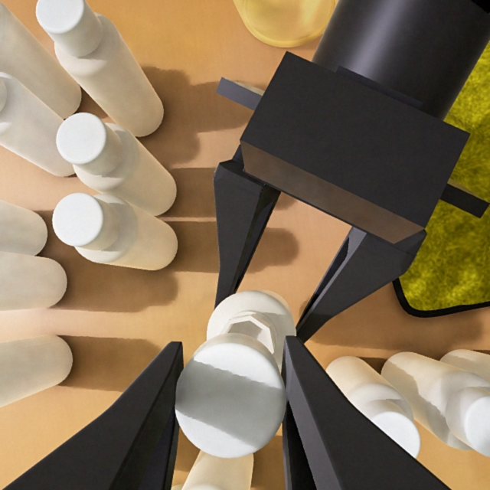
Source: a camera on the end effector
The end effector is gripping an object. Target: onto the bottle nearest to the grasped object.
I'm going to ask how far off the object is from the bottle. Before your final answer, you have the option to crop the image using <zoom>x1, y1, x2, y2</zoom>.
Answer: <zoom>90, 290, 280, 480</zoom>
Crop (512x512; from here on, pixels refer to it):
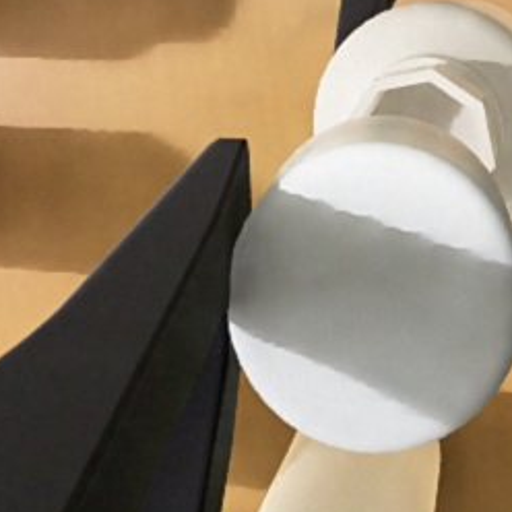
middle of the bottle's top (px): (417, 148)
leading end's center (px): (384, 243)
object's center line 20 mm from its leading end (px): (378, 290)
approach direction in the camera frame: [0.08, 0.09, 0.99]
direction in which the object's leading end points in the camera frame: [0.00, 0.10, 1.00]
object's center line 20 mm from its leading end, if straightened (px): (359, 291)
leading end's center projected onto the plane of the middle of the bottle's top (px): (411, 190)

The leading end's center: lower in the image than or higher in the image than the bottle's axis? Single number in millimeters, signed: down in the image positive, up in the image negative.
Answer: +5

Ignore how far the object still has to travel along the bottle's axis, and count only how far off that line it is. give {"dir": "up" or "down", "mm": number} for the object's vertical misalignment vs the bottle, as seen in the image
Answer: {"dir": "down", "mm": 5}

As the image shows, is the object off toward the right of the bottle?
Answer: No

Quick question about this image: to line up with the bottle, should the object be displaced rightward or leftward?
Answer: It should be displaced rightward.

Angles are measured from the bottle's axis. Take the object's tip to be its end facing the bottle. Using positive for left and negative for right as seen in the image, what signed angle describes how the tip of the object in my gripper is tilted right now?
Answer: 5°

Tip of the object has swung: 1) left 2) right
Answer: 1
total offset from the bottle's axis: 5 mm
